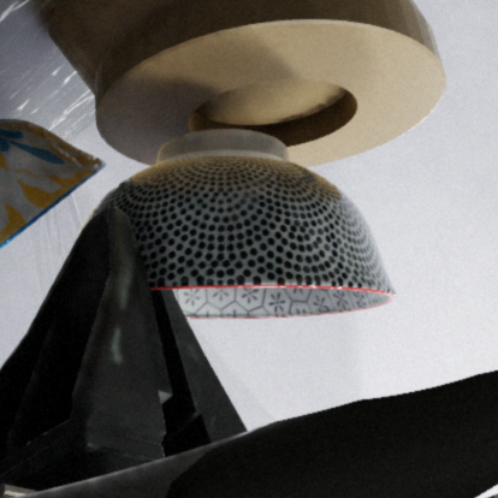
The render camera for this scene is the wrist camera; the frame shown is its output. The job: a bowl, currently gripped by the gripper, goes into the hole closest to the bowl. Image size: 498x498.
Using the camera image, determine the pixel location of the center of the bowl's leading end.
(223, 152)
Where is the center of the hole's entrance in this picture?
(273, 119)
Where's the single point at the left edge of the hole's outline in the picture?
(189, 129)
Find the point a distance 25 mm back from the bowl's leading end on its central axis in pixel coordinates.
(224, 217)
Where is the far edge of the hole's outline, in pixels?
(273, 148)
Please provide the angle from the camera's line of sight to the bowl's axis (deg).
69
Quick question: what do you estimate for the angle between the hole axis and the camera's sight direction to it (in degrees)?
67
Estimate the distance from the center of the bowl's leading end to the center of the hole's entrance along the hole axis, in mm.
9.9
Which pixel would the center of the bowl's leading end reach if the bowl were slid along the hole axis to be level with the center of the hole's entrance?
(220, 128)
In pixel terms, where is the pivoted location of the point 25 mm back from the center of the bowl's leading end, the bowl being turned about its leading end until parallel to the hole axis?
(229, 217)
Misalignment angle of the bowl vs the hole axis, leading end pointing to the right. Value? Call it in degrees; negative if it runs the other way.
4
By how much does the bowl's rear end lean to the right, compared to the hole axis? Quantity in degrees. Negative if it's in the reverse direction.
-4
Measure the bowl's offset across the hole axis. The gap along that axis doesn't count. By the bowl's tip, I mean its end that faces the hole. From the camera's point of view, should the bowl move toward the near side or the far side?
Toward the near side.
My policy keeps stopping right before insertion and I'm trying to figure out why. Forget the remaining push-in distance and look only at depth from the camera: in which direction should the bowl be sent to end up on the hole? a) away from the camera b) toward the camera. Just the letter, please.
b
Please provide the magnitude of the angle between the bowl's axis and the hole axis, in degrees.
4
